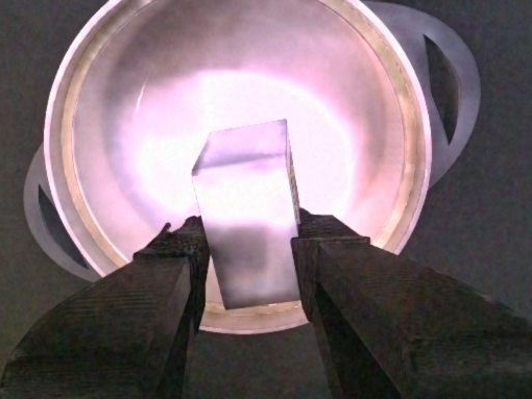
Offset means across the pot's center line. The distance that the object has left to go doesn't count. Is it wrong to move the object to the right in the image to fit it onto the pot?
Yes

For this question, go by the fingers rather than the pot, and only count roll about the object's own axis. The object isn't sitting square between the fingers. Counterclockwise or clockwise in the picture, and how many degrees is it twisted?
Counterclockwise, 10°

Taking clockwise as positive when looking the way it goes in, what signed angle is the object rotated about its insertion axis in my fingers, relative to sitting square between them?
-10°

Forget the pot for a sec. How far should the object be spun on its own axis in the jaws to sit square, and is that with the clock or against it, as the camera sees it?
10 degrees with the clock

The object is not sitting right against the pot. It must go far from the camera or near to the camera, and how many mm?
Near to the camera, by 1 mm.

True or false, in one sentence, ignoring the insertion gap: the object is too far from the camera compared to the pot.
True, it is too far from the camera.

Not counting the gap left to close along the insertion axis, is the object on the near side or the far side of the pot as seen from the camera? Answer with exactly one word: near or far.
far
